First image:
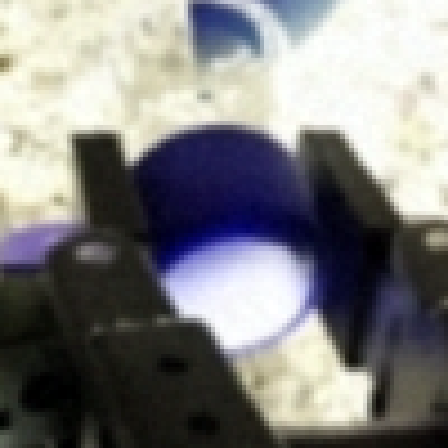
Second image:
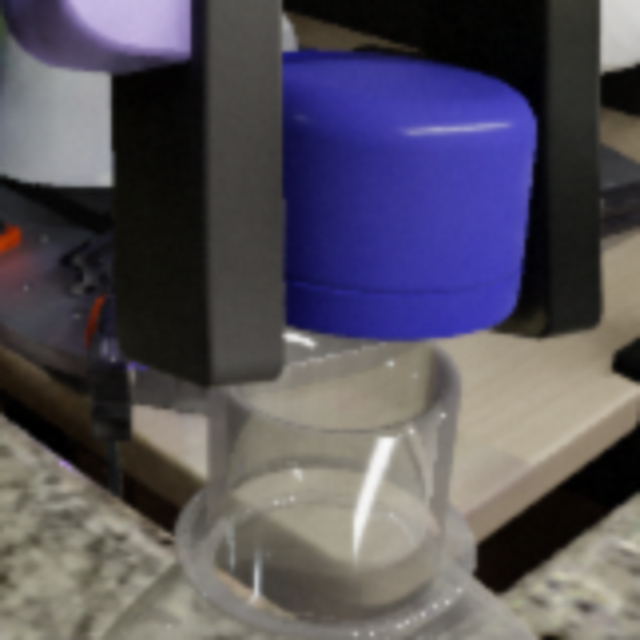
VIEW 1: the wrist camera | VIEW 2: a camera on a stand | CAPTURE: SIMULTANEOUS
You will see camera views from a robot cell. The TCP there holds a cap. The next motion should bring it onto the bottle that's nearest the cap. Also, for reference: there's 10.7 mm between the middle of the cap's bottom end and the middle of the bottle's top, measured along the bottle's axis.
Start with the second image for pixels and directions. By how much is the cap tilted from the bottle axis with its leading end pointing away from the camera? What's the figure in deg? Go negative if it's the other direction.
-7
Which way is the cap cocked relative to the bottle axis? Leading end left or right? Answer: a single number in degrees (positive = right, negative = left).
-1
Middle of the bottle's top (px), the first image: [203, 145]
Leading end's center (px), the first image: [210, 203]
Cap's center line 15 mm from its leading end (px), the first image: [226, 272]
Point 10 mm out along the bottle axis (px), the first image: [208, 190]
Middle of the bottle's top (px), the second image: [335, 371]
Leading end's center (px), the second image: [359, 282]
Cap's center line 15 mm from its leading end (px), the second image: [376, 126]
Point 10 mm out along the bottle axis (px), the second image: [342, 280]
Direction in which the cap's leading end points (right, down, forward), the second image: [-0.16, 0.94, 0.31]
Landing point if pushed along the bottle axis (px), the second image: [351, 380]
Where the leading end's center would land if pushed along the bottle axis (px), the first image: [205, 155]
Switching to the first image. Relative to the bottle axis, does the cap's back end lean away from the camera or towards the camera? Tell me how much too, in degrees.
Towards, 4°
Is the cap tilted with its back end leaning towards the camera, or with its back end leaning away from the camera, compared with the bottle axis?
Towards
